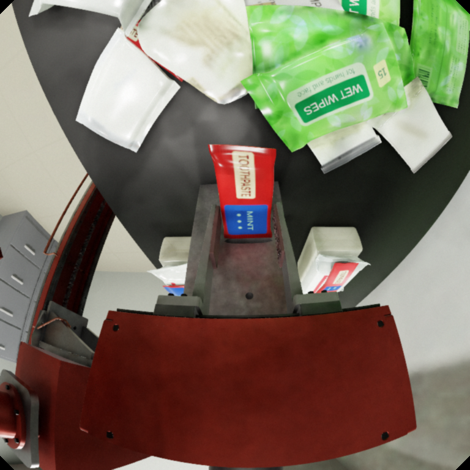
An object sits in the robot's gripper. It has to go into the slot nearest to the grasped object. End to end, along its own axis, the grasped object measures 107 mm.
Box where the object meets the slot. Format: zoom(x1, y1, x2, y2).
zoom(160, 110, 310, 260)
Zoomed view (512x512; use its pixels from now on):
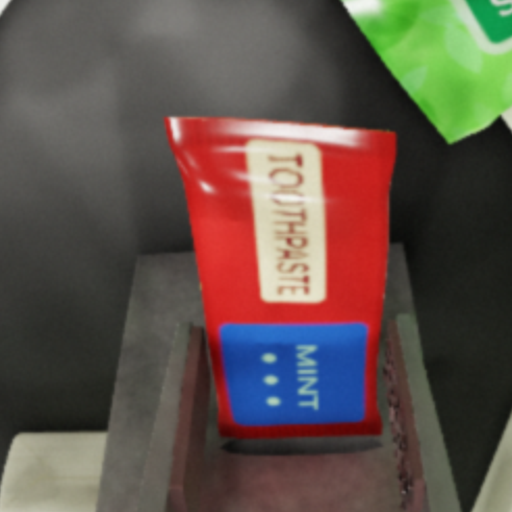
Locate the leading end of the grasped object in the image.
(300, 436)
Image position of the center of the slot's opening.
(301, 446)
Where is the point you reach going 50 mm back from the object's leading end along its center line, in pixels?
(292, 316)
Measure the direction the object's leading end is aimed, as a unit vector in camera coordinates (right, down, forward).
[0.09, 0.59, 0.80]
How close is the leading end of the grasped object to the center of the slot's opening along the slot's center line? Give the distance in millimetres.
1.5 mm
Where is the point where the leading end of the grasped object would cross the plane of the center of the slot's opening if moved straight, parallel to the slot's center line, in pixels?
(300, 439)
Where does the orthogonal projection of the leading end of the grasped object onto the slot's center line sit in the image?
(301, 443)
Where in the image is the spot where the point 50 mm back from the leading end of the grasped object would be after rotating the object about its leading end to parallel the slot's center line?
(294, 317)
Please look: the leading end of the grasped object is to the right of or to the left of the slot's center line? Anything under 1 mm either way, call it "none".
none
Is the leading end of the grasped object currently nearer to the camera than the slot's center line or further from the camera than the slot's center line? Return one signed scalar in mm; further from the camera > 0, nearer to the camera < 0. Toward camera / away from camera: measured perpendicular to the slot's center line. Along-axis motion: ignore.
+2.4
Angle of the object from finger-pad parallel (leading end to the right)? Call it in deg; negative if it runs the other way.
+1
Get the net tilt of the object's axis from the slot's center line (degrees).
1°
